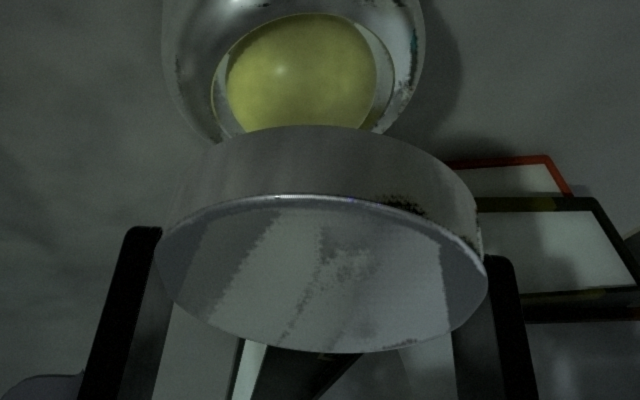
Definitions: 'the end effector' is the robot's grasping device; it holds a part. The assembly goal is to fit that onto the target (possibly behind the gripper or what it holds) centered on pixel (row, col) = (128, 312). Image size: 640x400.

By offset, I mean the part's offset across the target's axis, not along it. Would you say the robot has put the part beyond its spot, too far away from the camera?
No
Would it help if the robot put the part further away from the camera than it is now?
Yes
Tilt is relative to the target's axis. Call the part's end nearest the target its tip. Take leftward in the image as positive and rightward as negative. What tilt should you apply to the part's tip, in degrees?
14°
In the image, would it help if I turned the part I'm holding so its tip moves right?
No
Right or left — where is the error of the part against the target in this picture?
Left
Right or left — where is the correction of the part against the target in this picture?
Right
